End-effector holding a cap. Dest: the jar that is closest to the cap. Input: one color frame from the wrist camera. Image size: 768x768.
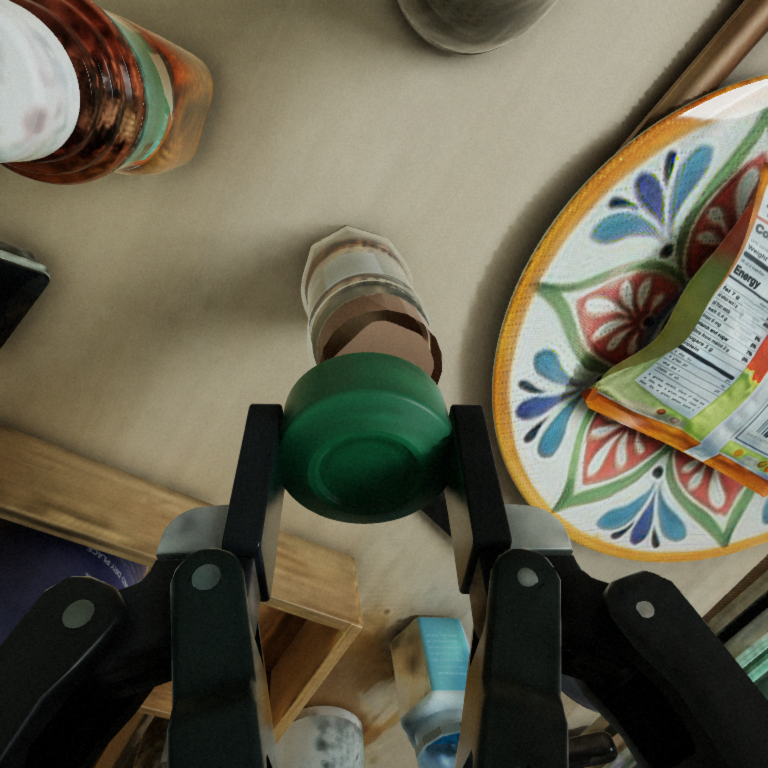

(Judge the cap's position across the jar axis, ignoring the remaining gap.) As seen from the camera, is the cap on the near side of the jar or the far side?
far
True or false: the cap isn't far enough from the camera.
False
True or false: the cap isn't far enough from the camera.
False
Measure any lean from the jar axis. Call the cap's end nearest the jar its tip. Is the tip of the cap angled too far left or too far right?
Too far right
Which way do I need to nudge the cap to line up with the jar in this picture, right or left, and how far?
Right, 7 mm
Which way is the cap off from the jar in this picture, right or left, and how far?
Left, 7 mm
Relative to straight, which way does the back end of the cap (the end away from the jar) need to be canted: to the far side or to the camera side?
Camera side
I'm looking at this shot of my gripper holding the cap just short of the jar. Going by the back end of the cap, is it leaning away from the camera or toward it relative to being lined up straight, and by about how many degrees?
Away from the camera, 10°
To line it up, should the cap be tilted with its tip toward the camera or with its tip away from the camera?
Tilt it 10° with its tip away from the camera.
